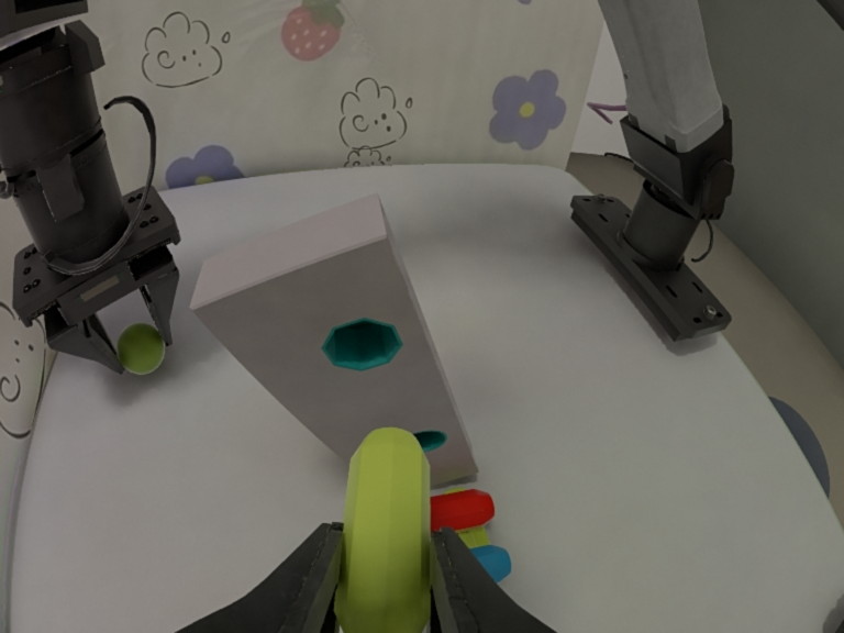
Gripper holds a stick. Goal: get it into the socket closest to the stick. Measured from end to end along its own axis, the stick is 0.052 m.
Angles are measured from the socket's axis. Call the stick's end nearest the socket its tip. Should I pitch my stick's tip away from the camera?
No.

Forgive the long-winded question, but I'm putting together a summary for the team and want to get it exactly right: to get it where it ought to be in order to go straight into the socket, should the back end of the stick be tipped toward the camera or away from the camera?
Away

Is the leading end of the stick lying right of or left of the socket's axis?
right

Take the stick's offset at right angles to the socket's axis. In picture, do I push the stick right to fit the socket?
No

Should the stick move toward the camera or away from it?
toward

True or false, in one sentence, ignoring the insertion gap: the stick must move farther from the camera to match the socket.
False, it must not move farther from the camera.

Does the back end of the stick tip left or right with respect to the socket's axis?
left

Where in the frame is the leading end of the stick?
[391, 440]

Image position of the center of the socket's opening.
[362, 346]

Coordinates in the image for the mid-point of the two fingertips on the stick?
[386, 546]

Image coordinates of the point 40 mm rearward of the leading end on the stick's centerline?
[383, 591]

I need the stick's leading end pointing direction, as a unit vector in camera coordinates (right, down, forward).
[0.01, -0.64, 0.77]

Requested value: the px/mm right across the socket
3.6

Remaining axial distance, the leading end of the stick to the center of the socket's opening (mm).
24 mm

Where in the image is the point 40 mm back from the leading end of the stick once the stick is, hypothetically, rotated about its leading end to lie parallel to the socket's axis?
[420, 592]

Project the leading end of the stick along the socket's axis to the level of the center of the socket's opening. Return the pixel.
[379, 367]

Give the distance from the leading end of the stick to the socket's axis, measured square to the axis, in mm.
11 mm
